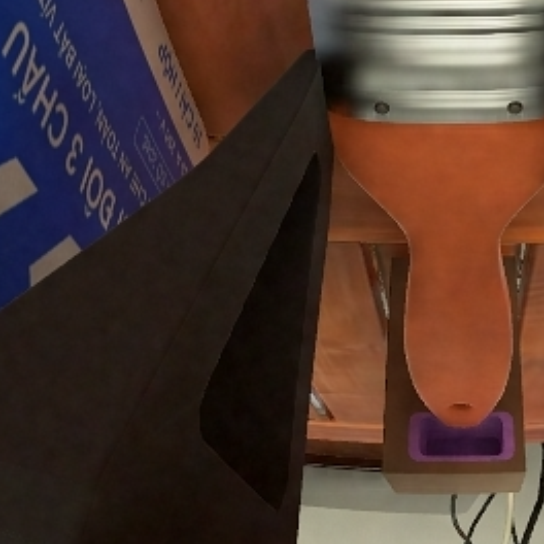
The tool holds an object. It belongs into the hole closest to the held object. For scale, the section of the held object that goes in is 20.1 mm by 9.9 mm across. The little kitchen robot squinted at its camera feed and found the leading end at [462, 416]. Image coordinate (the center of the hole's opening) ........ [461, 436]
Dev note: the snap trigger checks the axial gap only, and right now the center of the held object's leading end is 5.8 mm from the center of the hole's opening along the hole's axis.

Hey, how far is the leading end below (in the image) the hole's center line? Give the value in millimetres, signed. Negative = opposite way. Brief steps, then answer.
Leading end at [462, 416], hole at [461, 436]
Gap along the axis ≈ 5.8 mm
Pushed straight in, it lands at [462, 421]
Its miss has a component of 15.1 px up in the image
Scale that way ≈ 3.52 px/mm
Offset = 15.1 / 3.52 = 4.3 mm
=> -4.3
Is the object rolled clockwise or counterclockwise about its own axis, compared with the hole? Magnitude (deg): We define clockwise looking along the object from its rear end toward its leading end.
Clockwise, 1°
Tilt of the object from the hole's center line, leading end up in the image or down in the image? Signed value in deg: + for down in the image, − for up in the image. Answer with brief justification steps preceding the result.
Leading end at [462, 416]
50 mm back along its center line: [458, 324]
If it were straight, that would be at [456, 357]
The difference has a component of 33.8 px up in the image
At about 4.49 px/mm, that's 33.8 / 4.49 = 7.5 mm
Its rear end leans asin(7.5 / 50) = 9° that way, so its leading end points down in the image
=> 9
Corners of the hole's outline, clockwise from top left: [419, 417], [502, 416], [504, 455], [419, 456]
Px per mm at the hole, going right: 4.0
